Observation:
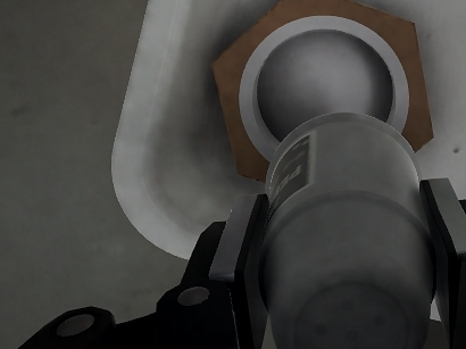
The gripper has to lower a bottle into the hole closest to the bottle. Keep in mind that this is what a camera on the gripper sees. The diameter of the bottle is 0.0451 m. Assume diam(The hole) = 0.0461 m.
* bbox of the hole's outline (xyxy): [252, 29, 395, 169]
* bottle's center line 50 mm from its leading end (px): [348, 270]
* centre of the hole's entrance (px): [324, 100]
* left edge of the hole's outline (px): [252, 101]
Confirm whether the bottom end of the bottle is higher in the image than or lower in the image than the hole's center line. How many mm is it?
lower, 20.4 mm
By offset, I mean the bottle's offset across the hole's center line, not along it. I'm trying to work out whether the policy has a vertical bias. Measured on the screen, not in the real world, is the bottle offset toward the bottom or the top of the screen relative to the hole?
Bottom
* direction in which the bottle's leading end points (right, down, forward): [-0.03, -0.21, 0.98]
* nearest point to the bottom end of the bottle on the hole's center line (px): [322, 118]
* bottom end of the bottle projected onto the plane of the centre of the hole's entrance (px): [344, 161]
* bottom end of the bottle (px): [344, 187]
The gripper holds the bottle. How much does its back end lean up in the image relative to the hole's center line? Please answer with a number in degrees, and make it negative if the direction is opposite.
0
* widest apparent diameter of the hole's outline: 144 px
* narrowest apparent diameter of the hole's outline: 139 px
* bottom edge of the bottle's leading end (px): [344, 259]
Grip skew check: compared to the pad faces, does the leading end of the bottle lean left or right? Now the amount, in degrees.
0°
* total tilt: 1°
